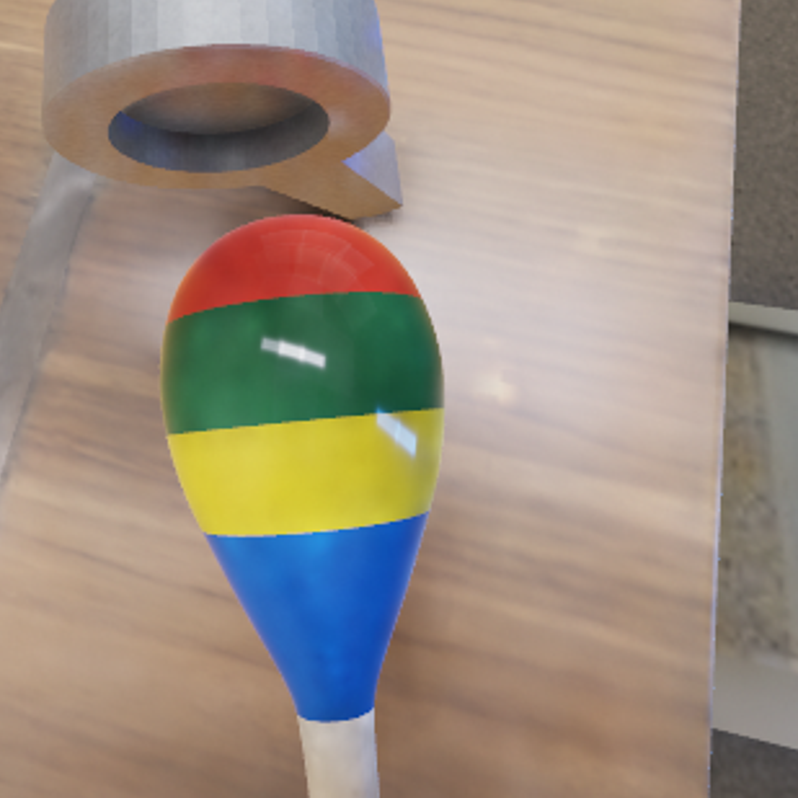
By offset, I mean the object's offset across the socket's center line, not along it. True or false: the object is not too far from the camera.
True
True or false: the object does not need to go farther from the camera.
False
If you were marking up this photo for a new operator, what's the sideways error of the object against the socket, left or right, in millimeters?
Right, 13.0 mm
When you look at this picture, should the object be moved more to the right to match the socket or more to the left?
left
